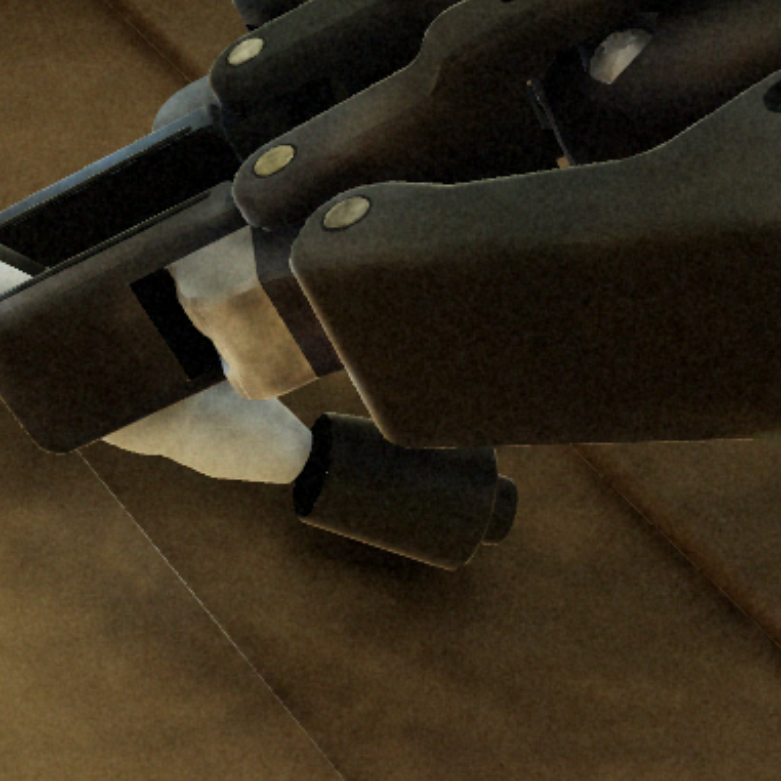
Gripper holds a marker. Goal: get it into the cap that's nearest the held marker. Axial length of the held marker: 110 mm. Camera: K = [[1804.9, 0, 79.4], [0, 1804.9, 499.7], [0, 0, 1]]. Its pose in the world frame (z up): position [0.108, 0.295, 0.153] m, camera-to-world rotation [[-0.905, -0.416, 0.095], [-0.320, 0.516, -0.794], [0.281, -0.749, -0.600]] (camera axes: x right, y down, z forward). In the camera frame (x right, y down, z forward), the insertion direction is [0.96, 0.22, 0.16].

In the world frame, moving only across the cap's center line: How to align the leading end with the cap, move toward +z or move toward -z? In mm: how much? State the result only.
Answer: 0 mm
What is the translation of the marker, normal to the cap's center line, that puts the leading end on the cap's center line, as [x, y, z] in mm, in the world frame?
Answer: [-0.3, 0.8, -0.3]
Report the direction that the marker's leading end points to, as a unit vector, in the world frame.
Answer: [-0.92, -0.33, -0.22]
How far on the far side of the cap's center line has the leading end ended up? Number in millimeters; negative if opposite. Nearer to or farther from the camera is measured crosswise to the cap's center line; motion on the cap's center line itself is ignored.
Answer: 1
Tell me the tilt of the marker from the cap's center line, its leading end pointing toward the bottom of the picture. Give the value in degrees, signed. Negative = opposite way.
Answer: 10
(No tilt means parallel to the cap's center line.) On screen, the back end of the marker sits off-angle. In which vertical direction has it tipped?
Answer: Up
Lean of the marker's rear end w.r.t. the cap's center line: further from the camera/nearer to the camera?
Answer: Nearer
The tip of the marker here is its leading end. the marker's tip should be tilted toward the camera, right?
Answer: yes
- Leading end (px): (295, 456)
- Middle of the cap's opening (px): (314, 466)
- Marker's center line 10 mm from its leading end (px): (233, 427)
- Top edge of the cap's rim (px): (327, 414)
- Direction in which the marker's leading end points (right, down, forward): [0.87, 0.38, 0.31]
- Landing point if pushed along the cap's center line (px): (314, 461)
